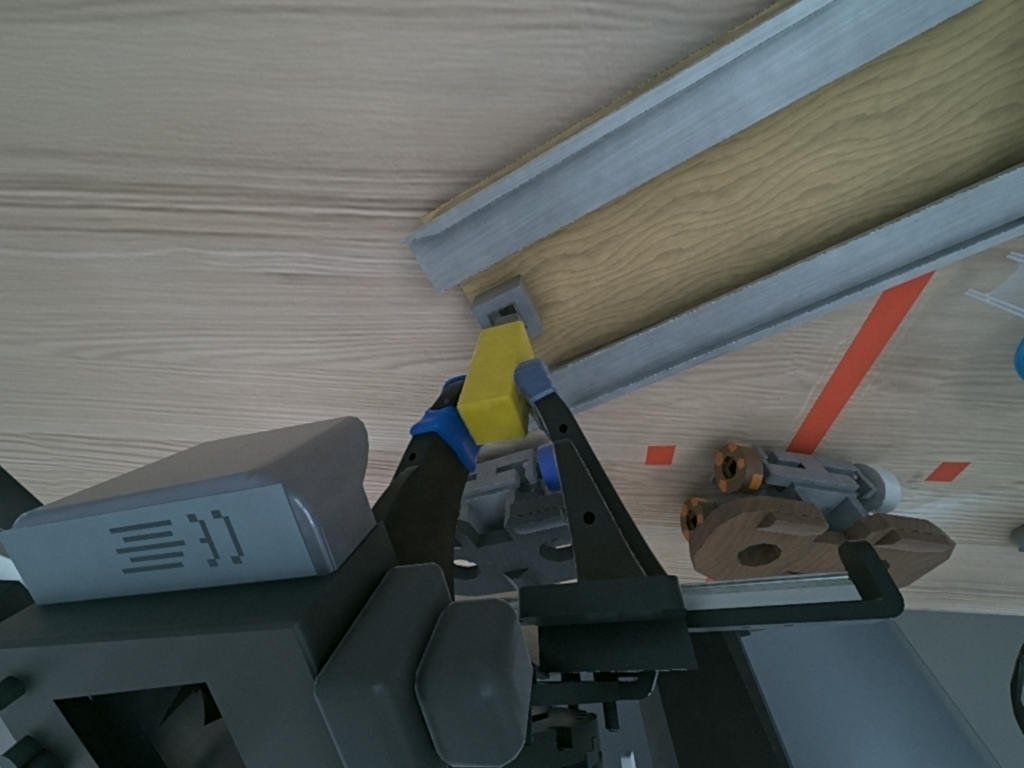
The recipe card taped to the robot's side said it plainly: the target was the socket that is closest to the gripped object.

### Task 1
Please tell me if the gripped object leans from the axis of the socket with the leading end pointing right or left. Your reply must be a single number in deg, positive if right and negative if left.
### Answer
2
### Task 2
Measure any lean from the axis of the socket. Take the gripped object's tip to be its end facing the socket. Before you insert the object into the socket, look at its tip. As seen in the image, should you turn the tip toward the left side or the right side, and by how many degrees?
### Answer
The left side, 2 degrees
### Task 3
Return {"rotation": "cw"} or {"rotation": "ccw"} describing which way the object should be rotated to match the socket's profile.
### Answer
{"rotation": "ccw"}
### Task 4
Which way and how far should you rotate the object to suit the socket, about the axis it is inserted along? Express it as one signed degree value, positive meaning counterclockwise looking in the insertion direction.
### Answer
+10°
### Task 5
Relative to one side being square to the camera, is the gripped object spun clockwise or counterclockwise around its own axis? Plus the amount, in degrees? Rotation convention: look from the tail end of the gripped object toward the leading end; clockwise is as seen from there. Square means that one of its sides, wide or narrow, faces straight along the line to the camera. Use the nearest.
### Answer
counterclockwise, 28°
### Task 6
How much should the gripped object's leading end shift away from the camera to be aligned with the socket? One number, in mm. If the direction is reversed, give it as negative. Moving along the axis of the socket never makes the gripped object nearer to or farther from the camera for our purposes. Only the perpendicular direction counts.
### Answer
2.0
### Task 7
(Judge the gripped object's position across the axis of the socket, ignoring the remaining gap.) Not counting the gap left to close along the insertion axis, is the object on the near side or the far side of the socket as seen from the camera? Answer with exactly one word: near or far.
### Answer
near
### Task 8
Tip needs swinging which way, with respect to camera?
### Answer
Away from the camera.
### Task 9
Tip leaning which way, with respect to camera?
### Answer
Toward the camera.
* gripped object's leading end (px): (511, 323)
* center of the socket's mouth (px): (507, 321)
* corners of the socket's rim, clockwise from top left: (487, 314), (513, 302), (526, 327), (501, 338)
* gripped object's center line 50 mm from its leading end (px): (499, 384)
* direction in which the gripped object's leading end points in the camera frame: [0.09, -0.60, 0.79]
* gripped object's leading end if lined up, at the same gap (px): (506, 326)
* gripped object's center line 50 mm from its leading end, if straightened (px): (504, 379)
